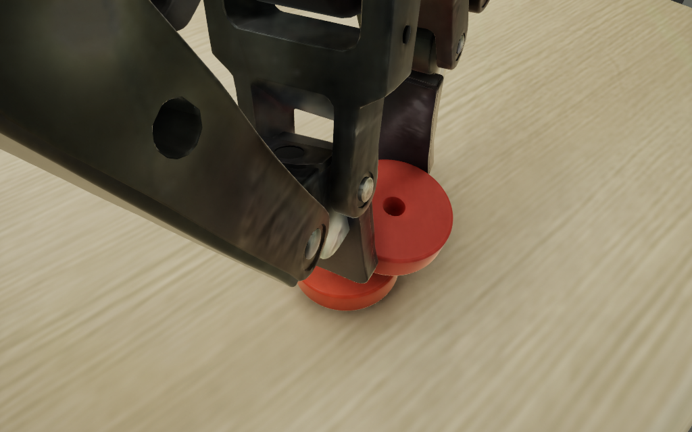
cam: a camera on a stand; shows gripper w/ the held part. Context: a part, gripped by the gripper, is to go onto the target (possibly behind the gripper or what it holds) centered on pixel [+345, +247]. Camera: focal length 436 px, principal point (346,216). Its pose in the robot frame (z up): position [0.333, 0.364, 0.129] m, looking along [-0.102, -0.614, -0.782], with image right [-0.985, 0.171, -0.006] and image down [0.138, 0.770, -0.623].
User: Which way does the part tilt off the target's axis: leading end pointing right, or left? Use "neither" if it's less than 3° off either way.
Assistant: left
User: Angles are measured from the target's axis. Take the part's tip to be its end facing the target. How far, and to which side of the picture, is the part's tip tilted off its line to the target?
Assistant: 8.4° to the left
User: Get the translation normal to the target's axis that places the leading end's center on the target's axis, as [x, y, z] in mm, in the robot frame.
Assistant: [13.2, -0.2, 0.0]
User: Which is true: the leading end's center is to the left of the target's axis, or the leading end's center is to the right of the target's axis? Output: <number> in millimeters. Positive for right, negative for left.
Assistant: 12.8
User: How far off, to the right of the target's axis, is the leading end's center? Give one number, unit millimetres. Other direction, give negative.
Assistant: 12.8
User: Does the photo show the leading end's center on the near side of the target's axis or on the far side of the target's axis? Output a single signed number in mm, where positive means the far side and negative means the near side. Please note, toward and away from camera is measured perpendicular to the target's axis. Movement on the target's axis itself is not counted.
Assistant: 3.0
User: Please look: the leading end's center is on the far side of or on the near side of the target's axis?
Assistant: far side
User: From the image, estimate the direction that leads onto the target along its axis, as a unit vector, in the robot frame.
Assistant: [0.00, 0.00, -1.00]
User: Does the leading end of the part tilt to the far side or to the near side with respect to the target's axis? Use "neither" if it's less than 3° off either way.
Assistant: far side
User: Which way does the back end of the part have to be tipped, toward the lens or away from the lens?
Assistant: Away from the lens
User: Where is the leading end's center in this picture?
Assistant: (387,223)
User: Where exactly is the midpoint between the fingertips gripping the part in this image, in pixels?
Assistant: (371,213)
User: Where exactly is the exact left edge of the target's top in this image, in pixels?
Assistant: (290,244)
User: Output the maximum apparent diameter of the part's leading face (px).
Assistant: 116 px
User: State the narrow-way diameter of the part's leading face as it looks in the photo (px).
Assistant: 97 px
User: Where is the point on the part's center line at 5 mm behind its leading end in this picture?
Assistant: (390,214)
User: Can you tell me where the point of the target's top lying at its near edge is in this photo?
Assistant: (341,297)
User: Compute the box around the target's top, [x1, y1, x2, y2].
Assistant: [290, 205, 401, 297]
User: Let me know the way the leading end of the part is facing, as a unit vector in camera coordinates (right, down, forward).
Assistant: [-0.13, 0.53, 0.84]
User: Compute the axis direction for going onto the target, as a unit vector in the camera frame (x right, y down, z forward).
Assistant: [0.01, 0.62, 0.78]
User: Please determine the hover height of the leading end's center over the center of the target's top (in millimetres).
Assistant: 10.3 mm
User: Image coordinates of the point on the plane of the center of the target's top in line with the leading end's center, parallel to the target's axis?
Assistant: (385,242)
